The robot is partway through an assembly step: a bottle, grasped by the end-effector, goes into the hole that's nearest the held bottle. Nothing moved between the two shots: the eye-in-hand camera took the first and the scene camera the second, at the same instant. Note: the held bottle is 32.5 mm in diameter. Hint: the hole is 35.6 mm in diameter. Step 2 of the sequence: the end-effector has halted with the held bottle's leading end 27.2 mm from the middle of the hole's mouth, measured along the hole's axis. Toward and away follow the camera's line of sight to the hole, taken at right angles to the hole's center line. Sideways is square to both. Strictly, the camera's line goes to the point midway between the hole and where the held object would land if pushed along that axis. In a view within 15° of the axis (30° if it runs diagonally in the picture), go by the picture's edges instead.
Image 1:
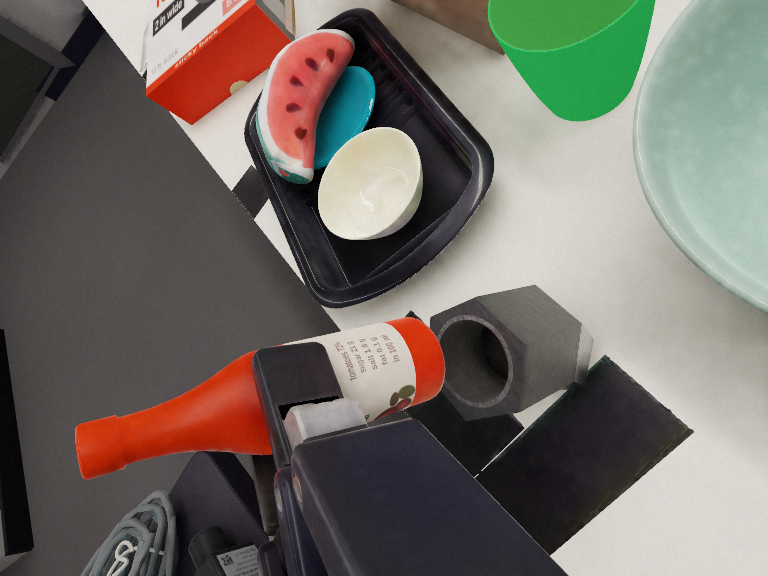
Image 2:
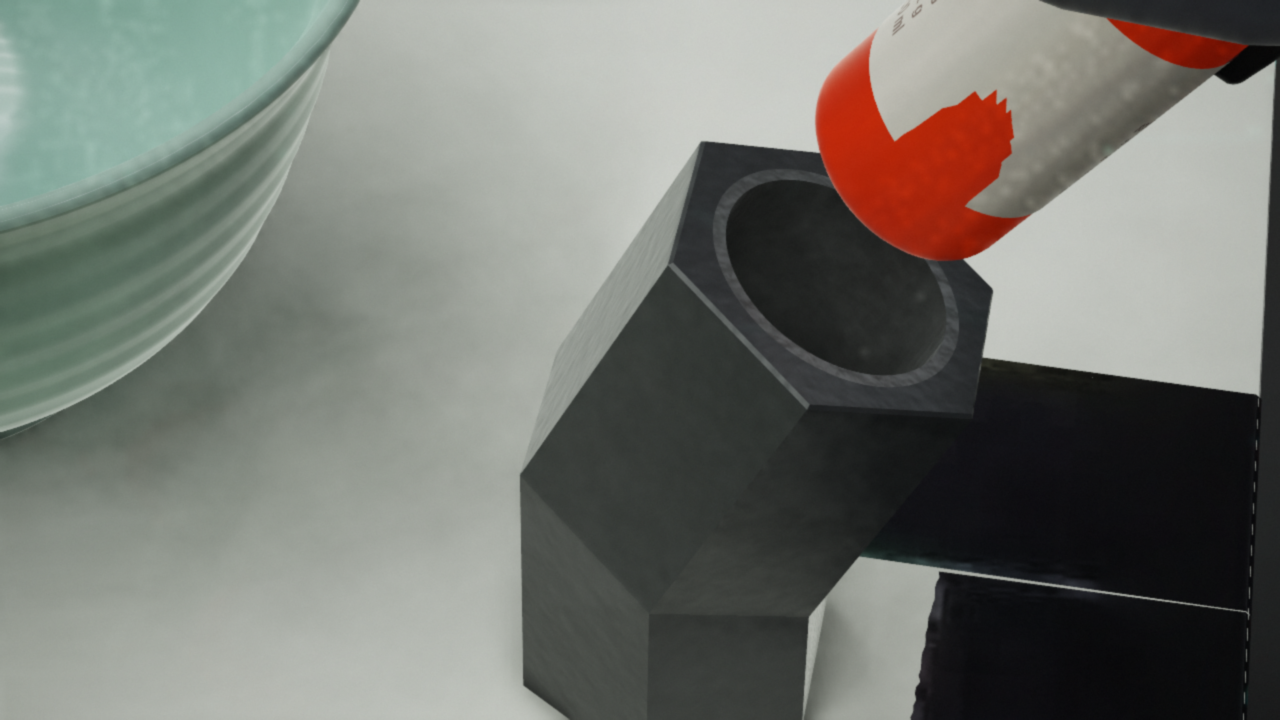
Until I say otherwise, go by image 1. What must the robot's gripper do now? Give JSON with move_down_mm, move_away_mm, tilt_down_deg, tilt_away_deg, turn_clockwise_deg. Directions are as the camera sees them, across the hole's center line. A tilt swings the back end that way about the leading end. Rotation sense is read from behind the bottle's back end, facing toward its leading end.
{"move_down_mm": 8.0, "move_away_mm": 0.3, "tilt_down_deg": 2, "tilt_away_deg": -11, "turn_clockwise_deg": 0}
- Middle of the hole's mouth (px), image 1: (470, 361)
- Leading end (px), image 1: (422, 356)
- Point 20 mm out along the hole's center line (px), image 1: (440, 372)
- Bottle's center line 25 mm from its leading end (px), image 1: (365, 372)
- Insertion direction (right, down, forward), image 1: [0.73, -0.11, 0.68]
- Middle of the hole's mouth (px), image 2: (837, 275)
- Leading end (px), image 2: (899, 166)
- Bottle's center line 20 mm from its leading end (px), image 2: (990, 91)
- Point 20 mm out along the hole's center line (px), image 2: (906, 184)
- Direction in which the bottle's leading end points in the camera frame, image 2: [-0.55, 0.46, 0.70]
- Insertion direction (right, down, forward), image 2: [-0.44, 0.62, 0.65]
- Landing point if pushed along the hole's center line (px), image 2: (804, 293)
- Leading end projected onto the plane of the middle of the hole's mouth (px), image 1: (464, 343)
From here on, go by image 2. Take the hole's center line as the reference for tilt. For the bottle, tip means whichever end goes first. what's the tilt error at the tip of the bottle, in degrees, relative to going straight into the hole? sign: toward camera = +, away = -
-4°
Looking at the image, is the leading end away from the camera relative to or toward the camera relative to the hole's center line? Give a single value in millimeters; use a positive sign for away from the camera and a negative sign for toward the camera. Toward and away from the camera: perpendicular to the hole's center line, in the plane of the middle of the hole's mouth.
-8
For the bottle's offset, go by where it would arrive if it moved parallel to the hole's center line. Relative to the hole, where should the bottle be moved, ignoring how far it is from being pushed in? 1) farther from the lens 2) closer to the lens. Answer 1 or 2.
1
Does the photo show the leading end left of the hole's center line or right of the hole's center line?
Left
